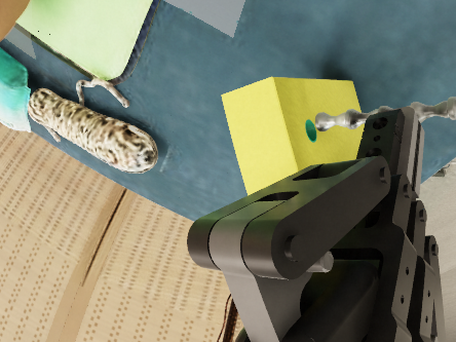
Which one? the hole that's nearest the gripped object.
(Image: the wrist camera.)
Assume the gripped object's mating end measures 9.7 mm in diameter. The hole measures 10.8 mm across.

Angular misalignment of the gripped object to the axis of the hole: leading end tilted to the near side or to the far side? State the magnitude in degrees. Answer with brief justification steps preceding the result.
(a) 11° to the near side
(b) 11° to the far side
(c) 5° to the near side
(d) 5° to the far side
If it were straight, the gripped object would be seen about 66° from end-on
It's seen about 55° from end-on
Its back end leans 66 - 55 = 11° to the near side, so its leading end points to the far side
=> b

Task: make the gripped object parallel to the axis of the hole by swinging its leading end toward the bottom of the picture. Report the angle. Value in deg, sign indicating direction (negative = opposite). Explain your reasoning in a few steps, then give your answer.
Leading end at (320, 122)
50 mm back along its center line: (412, 112)
If it were straight, that would be at (414, 94)
The difference has a component of 16.0 px toward the bottom of the picture
At about 2.2 px/mm, that's 16.0 / 2.2 = 7.3 mm
Its back end leans asin(7.3 / 50) = 8° that way, so its leading end points toward the top of the picture
=> 8

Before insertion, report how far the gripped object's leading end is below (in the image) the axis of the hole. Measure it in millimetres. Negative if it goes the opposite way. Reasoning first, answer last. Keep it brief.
Leading end at (320, 122), hole at (311, 130)
Gap along the axis ≈ 7.4 mm
Pushed straight in, it lands at (307, 125)
Its miss has a component of 6.0 px toward the top of the picture
Scale that way ≈ 1.93 px/mm
Offset = 6.0 / 1.93 = 3.1 mm
=> -3.1

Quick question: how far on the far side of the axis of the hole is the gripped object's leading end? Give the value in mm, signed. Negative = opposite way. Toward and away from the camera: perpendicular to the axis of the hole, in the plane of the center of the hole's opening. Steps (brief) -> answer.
Leading end at (320, 122), hole at (311, 130)
Gap along the axis ≈ 7.4 mm
Pushed straight in, it lands at (307, 125)
Its miss has a component of 2.3 px to the near side
Scale that way ≈ 0.83 px/mm
Offset = 2.3 / 0.83 = 2.8 mm
=> -2.8
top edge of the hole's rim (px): (308, 120)
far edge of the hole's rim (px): (315, 129)
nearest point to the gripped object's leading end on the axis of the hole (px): (323, 127)
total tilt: 15°
